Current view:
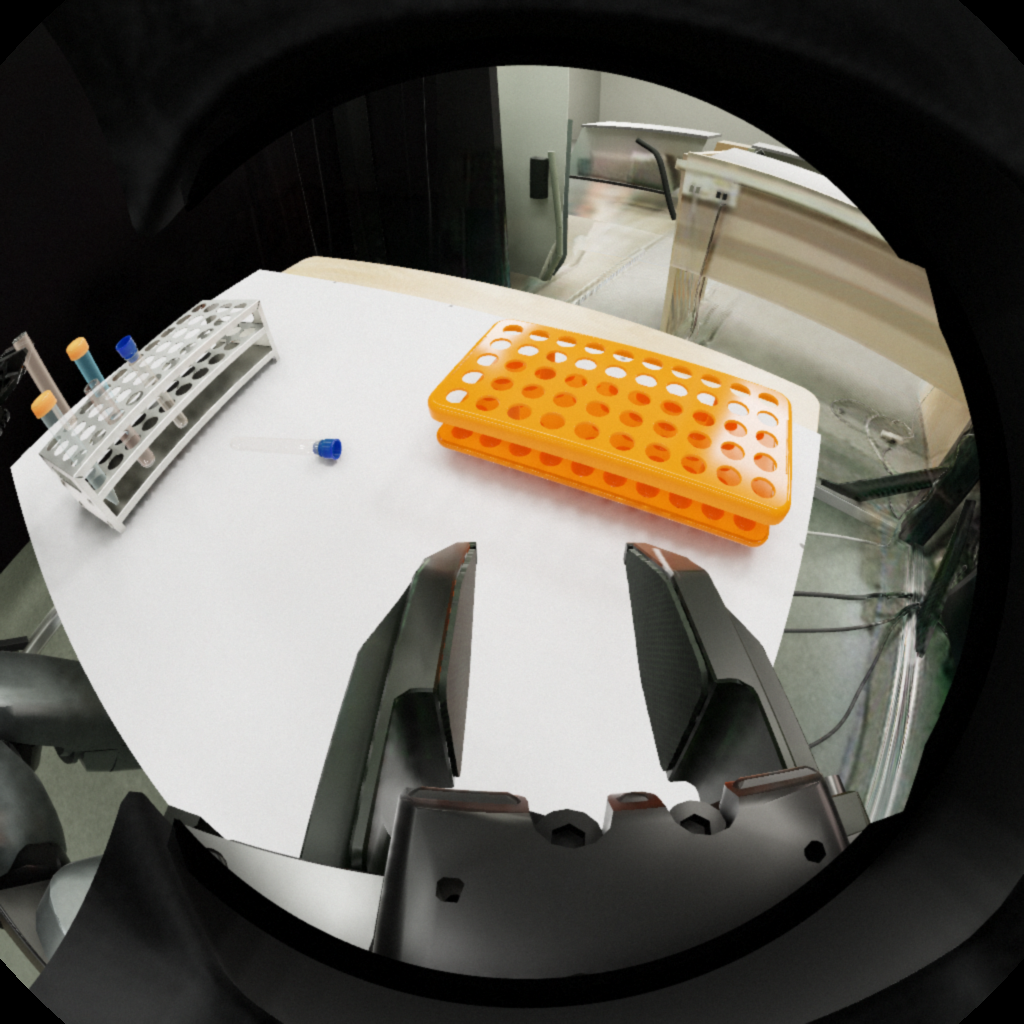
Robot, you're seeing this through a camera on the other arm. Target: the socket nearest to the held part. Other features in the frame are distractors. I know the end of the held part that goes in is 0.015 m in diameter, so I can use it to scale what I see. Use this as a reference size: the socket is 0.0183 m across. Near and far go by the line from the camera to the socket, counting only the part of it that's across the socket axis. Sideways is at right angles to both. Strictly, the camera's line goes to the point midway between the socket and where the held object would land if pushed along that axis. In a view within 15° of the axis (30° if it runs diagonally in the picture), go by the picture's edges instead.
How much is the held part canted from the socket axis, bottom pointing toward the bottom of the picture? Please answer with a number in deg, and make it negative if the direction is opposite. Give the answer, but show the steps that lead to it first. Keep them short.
Bottom at [73, 427]
50 mm back along its center line: [45, 384]
If it were straight, that would be at [44, 385]
The difference has a component of 1.8 px toward the top of the picture
At about 1.16 px/mm, that's 1.8 / 1.16 = 1.6 mm
Its tail end leans asin(1.6 / 50) = 2° that way, so its bottom points toward the bottom of the picture
So: 2

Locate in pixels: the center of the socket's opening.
[78, 428]

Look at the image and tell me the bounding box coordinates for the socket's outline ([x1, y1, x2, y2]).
[71, 421, 85, 436]

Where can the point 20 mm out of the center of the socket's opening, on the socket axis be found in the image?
[66, 412]

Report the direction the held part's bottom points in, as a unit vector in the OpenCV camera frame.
[0.02, 0.63, 0.78]

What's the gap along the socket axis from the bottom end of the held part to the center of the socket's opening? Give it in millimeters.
2.4 mm

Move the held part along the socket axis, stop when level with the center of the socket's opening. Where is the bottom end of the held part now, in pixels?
[74, 429]
